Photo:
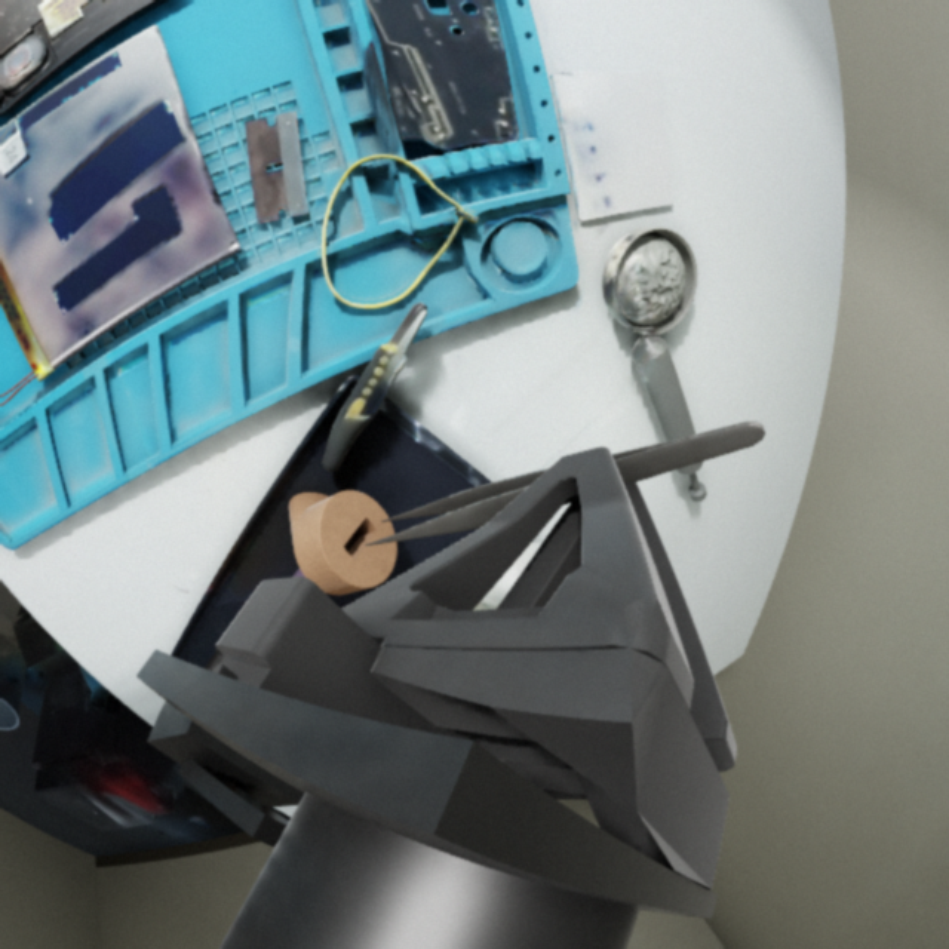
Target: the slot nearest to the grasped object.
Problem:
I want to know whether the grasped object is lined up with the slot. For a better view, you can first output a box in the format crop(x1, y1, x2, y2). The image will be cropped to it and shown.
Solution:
crop(280, 430, 470, 620)
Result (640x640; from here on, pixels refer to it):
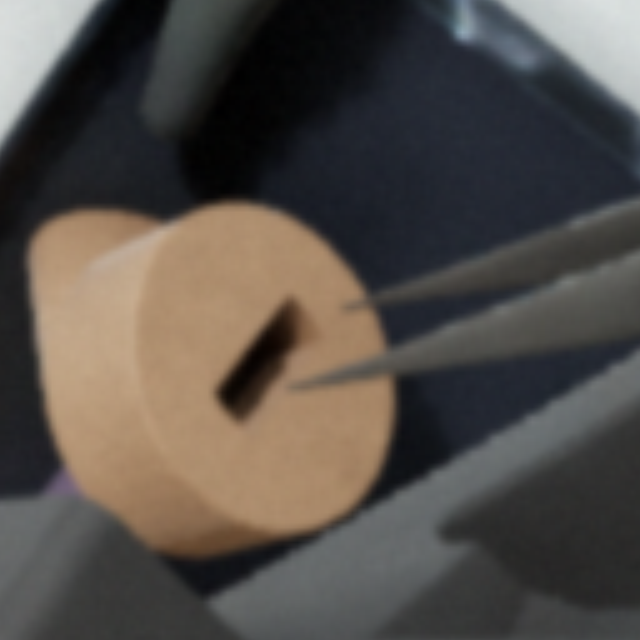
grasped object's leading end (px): (315, 348)
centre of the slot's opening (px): (271, 364)
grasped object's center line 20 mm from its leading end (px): (443, 316)
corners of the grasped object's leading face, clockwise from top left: (341, 305), (345, 310), (288, 393), (284, 388)
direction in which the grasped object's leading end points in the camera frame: [-0.80, 0.24, 0.56]
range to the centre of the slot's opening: 19.4 cm
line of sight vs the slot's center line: 42°
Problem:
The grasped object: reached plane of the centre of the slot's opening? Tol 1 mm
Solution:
no
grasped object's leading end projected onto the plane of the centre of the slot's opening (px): (248, 372)
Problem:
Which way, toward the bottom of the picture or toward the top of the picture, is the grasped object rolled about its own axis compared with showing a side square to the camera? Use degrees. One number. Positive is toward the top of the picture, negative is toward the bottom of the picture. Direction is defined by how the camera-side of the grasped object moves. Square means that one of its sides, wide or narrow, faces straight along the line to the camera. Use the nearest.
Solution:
-32
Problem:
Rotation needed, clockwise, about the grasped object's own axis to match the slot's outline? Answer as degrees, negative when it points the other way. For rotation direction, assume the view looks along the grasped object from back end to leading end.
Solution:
3
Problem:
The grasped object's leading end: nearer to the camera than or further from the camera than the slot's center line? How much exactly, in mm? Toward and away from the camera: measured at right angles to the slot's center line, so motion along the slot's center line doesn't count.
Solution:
3.8 mm nearer
